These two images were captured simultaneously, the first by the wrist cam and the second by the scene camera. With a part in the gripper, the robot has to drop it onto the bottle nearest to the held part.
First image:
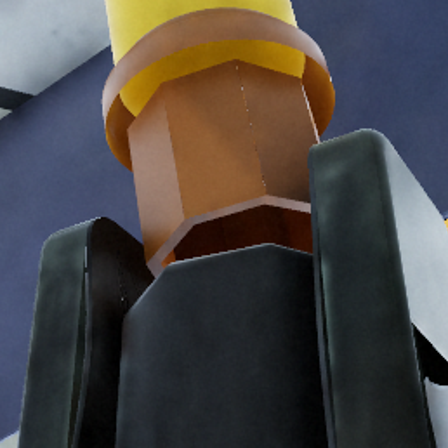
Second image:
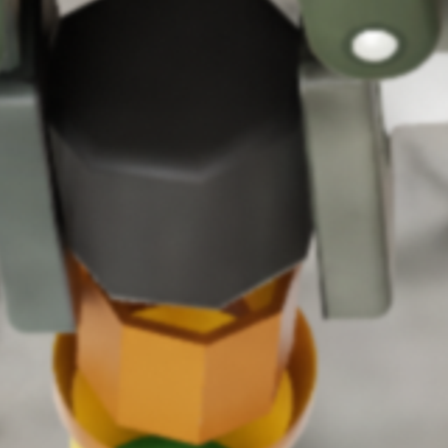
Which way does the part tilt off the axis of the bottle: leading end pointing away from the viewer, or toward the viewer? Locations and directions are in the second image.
toward
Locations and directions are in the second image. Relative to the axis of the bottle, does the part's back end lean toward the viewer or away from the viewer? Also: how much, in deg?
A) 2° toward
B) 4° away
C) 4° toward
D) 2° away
B
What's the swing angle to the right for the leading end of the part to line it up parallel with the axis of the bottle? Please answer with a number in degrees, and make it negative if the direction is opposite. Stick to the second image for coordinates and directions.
-7
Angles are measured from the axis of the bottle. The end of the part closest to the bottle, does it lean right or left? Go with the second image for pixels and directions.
It leans right.
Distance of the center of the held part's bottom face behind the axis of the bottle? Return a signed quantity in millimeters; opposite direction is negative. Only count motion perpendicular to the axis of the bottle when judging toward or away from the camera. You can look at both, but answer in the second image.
0.3
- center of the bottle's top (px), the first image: (250, 256)
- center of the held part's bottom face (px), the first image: (257, 308)
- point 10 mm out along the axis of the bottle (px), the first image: (268, 341)
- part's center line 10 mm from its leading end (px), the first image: (260, 400)
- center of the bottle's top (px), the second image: (192, 253)
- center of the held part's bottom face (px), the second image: (191, 213)
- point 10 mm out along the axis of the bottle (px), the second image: (197, 193)
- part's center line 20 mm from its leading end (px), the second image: (174, 75)
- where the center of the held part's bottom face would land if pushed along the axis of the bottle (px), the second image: (189, 250)
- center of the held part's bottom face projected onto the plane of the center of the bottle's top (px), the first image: (246, 256)
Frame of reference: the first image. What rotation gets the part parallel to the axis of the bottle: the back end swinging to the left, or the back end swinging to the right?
right
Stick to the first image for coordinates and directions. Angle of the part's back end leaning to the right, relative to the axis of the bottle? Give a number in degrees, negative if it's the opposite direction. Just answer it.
-8
